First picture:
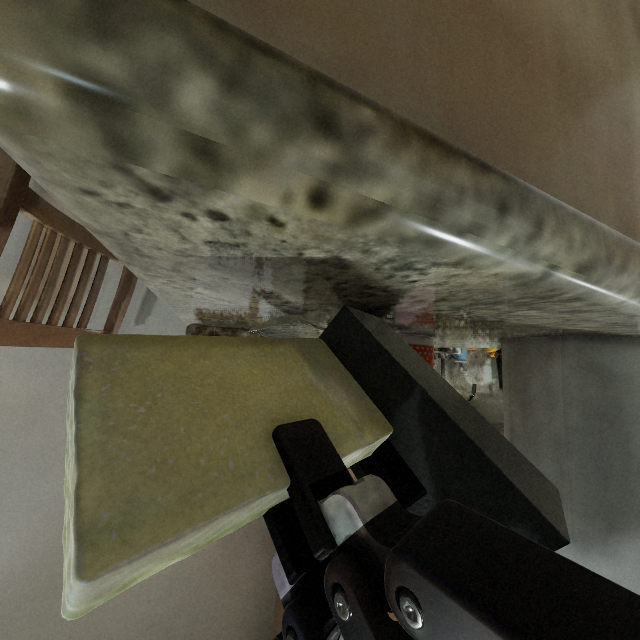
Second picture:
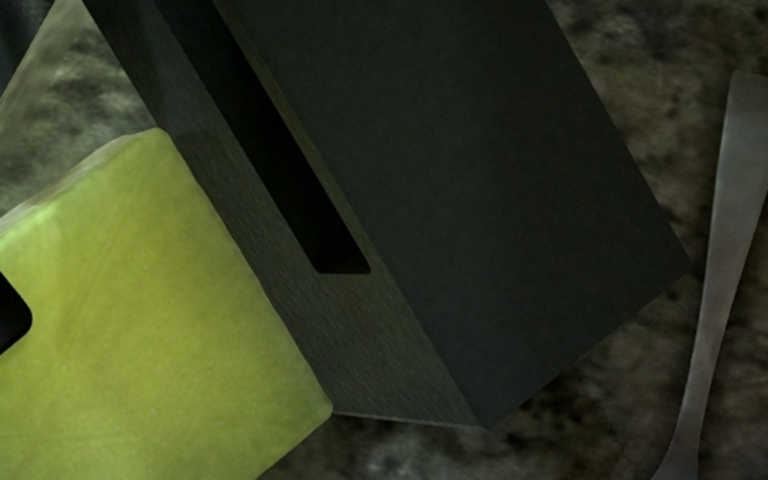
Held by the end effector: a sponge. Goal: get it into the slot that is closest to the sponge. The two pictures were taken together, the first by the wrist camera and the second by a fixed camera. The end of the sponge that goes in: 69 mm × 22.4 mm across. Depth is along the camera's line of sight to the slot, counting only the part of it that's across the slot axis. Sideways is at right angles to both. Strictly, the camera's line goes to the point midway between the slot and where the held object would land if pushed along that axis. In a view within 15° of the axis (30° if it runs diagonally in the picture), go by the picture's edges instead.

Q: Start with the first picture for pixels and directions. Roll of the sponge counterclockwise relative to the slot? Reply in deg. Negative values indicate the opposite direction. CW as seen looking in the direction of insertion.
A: 1

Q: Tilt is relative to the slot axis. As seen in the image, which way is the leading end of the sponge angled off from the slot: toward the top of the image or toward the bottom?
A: top

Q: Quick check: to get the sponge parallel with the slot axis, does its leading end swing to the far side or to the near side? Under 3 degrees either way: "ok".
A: Far side
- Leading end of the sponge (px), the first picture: (344, 390)
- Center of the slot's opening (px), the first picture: (366, 442)
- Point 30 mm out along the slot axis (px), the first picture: (336, 454)
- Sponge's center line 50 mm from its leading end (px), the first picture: (274, 404)
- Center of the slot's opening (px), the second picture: (253, 120)
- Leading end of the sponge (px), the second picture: (230, 271)
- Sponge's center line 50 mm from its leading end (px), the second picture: (43, 413)
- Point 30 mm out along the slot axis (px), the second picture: (134, 204)
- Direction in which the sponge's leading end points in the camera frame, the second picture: [0.69, -0.54, 0.48]
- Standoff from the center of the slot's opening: 15 mm
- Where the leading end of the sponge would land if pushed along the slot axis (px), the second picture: (284, 231)
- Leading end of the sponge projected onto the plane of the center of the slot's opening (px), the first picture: (357, 389)

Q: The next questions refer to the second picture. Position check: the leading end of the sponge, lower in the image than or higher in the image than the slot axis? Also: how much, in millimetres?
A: Lower, 22 mm

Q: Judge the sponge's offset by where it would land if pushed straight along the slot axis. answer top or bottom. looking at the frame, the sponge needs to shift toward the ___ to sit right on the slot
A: top
